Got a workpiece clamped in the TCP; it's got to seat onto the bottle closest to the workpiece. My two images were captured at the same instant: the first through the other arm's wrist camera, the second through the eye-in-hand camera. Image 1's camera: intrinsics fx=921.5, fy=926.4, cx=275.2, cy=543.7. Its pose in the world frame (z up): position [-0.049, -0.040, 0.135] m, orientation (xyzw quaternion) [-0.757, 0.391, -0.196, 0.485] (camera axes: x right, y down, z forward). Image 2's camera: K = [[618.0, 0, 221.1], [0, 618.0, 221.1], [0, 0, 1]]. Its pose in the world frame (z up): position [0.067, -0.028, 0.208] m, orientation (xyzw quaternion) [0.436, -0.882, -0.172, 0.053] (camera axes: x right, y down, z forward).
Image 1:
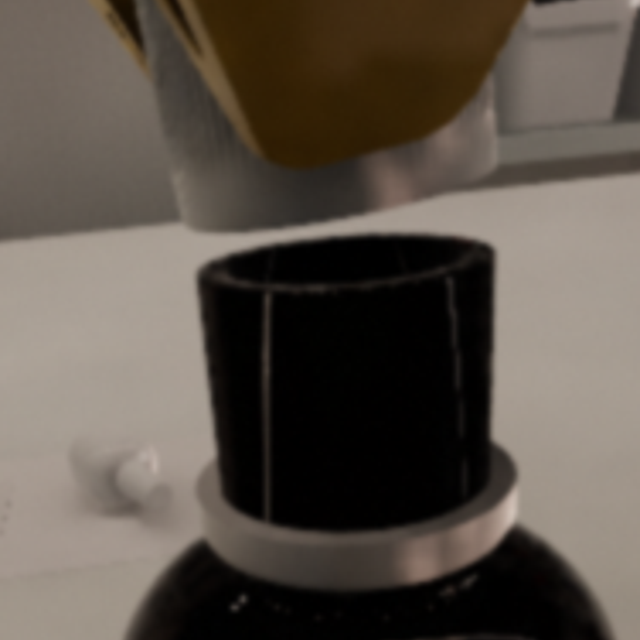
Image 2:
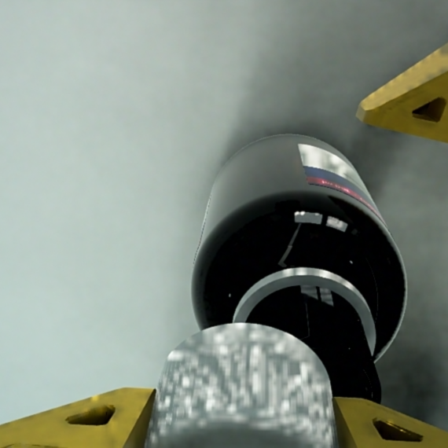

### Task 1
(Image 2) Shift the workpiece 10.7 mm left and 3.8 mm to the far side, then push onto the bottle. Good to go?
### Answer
Not yet. That move goes the wrong way. Swing the workpiece's rear end 6.0° to the near side, pivoting on its leading end. Move the workpiece 10.7 mm right and 3.8 mm to the far side. Then push it straight on.
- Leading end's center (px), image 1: (336, 192)
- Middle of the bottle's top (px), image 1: (343, 259)
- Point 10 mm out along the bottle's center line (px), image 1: (336, 118)
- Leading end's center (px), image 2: (243, 392)
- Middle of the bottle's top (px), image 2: (310, 397)
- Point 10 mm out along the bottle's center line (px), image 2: (315, 437)
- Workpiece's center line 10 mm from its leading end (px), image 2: (241, 440)
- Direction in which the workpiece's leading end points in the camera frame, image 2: [0.06, -0.45, 0.89]
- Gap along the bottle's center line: 3.6 mm
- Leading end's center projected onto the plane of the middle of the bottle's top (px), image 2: (244, 379)
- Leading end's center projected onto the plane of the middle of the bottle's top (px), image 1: (338, 236)
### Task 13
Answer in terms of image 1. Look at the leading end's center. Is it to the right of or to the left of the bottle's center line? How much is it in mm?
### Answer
Left, 0.3 mm
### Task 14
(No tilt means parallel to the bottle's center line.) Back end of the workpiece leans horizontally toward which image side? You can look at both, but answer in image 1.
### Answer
Left
